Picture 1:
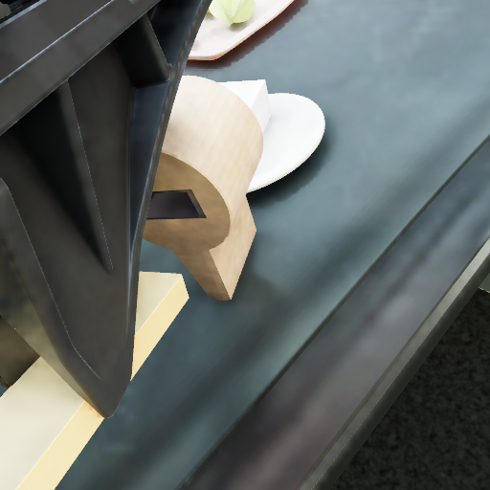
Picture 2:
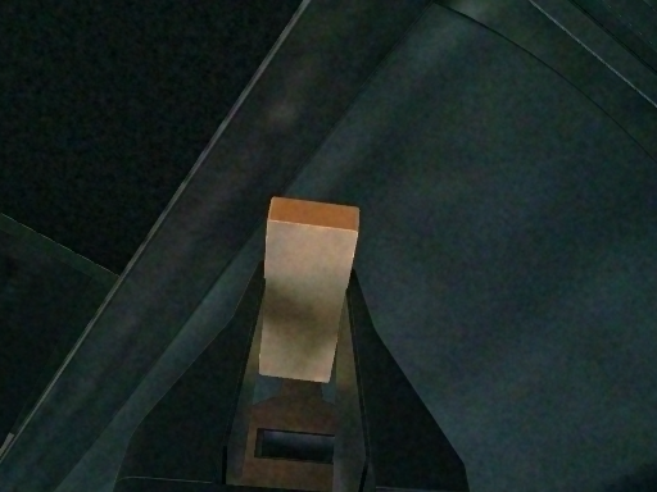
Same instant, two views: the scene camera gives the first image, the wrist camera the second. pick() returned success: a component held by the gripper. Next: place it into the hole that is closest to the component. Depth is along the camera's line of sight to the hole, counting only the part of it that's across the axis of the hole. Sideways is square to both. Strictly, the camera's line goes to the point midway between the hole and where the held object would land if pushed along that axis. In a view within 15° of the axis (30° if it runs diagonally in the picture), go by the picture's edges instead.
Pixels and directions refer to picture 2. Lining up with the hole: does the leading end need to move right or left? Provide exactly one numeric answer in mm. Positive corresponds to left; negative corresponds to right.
-5.6
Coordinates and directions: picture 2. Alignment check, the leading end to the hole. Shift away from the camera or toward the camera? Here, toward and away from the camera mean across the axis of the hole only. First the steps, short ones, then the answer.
Picture 2: leading end at (295, 367), hole at (299, 446)
Picture 1: leading end at (155, 283), hole at (162, 205)
Let g be the gap along the axis, d the offset away from picture 2's camera, and s the offset to the right in picture 2
s ≈ -5.6 mm
In picture 2 it looks 26.0 mm out along the axis: 0.69 g + 0.73 d + 0.01 s = 26.0
In picture 1 it looks 10.8 mm across the axis (right is positive): 0.68 d - 0.74 s = 10.8
Solving: g = 27.4 mm, d = 9.8 mm
Final answer: Toward
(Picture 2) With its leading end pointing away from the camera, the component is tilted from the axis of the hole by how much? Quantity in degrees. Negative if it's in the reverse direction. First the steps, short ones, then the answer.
Leading end at (295, 367)
50 mm back along its center line: (306, 274)
If it were straight, that would be at (311, 245)
The difference has a component of 23.9 px toward the camera
At about 1.7 px/mm, that's 23.9 / 1.7 = 14.1 mm
Its back end leans asin(14.1 / 50) = 16° that way, so its leading end points away from the camera
Final answer: 16
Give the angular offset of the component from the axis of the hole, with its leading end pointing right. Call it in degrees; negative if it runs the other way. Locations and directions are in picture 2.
0
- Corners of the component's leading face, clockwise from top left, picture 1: (121, 270), (182, 273), (190, 296), (130, 292)
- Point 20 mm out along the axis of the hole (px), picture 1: (139, 246)
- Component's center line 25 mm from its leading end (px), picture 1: (113, 333)
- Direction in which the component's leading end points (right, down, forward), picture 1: [0.34, -0.53, 0.77]
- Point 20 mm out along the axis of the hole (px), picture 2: (305, 405)
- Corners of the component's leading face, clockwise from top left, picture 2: (262, 351), (330, 360), (328, 383), (258, 374)
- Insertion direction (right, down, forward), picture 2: [-0.13, 0.86, 0.50]
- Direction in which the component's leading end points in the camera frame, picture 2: [-0.10, 0.68, 0.72]
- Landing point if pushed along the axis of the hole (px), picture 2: (287, 424)
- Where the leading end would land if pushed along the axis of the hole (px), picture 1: (184, 224)
